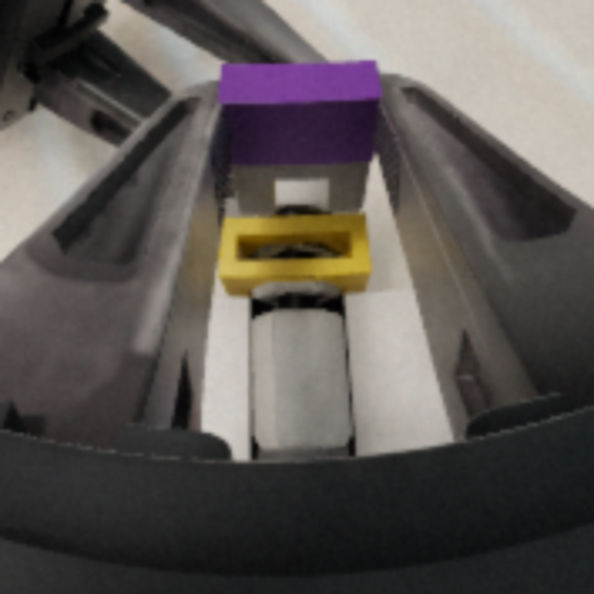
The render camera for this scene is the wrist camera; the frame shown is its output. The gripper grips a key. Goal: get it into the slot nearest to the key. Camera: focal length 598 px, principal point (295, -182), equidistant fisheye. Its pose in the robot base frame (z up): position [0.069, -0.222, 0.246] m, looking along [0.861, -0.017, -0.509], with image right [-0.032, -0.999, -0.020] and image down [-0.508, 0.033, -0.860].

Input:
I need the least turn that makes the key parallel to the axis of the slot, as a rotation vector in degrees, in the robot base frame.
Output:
[-1, -6, 0]

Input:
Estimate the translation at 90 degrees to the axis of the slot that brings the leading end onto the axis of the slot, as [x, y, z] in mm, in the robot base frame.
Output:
[-3.4, 1.7, 0.0]

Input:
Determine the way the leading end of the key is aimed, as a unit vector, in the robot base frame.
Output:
[-0.10, 0.01, -0.99]

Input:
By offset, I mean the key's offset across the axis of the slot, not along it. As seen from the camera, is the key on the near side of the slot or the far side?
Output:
far

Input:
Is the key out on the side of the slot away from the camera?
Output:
Yes

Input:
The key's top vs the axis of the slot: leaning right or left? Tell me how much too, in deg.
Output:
1° right

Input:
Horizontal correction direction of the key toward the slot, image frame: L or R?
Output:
L

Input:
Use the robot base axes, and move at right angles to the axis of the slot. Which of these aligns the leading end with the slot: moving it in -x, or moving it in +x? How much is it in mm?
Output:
3.4 mm -x

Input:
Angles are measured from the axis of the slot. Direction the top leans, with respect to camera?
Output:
Away from the camera.

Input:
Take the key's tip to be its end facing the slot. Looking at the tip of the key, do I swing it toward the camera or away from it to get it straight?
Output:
Away

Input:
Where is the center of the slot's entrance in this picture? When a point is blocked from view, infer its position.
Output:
(294, 247)

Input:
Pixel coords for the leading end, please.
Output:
(300, 211)

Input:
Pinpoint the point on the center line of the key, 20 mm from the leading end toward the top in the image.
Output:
(300, 160)

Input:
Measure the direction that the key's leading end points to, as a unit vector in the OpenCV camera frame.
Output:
[0.01, 0.91, 0.42]

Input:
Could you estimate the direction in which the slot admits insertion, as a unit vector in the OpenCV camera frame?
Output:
[0.02, 0.86, 0.51]

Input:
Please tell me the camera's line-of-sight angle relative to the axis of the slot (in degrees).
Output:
18

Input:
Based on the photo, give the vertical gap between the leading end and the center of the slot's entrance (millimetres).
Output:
13.8

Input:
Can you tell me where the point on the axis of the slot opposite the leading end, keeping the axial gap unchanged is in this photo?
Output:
(292, 226)

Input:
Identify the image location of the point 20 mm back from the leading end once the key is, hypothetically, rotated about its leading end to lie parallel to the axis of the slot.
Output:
(299, 170)

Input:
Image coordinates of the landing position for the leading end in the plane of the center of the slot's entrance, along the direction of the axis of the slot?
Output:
(301, 233)
